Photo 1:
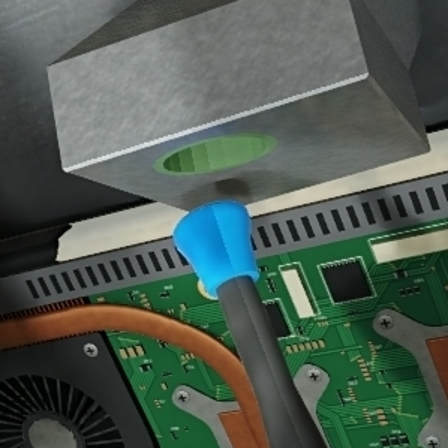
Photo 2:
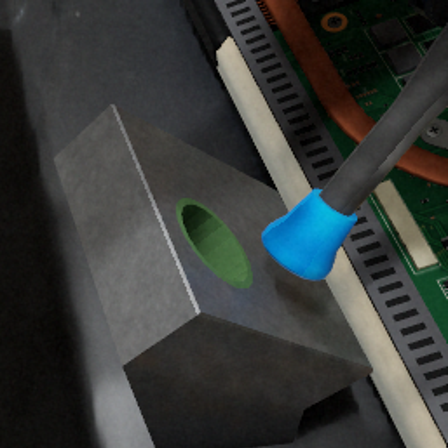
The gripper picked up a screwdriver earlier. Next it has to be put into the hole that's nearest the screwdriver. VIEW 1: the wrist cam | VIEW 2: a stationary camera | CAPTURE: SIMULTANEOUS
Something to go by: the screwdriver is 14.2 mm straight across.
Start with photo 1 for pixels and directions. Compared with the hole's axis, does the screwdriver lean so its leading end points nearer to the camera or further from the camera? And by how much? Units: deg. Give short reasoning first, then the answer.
If it were straight, the screwdriver would be seen about 78° from end-on
It's seen about 66° from end-on
Its tail end leans 78 - 66 = 12° nearer to the camera, so its leading end points further from the camera
Final answer: 12 degrees further
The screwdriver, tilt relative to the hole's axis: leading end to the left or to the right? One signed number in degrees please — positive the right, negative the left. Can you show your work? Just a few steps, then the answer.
Leading end at [208, 218]
30 mm back along its center line: [267, 372]
If it were straight, that would be at [242, 386]
The difference has a component of 27.9 px to the right
At about 5.9 px/mm, that's 27.9 / 5.9 = 4.7 mm
Its tail end leans asin(4.7 / 30) = 9° that way, so its leading end points to the left
Final answer: -9
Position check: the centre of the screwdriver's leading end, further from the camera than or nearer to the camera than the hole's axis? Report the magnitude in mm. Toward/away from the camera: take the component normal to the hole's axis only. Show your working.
Photo 1: leading end at [208, 218], hole at [215, 155]
Photo 2: leading end at [290, 258], hole at [214, 242]
Let g be the gap along the axis, d the offset away from photo 1's camera, and s the offset to the right in photo 1
s ≈ -3.6 mm
In photo 1 it looks 11.0 mm out along the axis: 0.96 g + 0.26 d = 11.0
In photo 2 it looks 11.1 mm across the axis (down is positive): 0.79 d - 0.61 s = 11.1
Solving: g = 8.4 mm, d = 11.3 mm
Final answer: 11.3 mm further
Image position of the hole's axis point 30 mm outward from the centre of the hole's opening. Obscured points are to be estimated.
[251, 327]
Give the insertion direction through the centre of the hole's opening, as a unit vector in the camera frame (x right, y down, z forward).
[-0.21, -0.93, 0.30]
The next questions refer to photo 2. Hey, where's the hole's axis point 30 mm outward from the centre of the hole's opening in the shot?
[345, 146]
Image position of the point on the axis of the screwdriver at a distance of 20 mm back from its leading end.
[358, 176]
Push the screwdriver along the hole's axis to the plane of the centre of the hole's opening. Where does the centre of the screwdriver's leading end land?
[255, 281]
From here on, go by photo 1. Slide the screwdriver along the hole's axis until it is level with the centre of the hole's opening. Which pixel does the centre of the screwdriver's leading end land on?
[199, 175]
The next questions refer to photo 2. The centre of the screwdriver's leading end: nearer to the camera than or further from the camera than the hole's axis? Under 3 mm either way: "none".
further
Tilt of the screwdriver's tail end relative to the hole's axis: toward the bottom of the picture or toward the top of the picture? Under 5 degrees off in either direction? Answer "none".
up
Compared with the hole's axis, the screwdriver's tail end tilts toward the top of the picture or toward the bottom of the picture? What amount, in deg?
15 degrees up
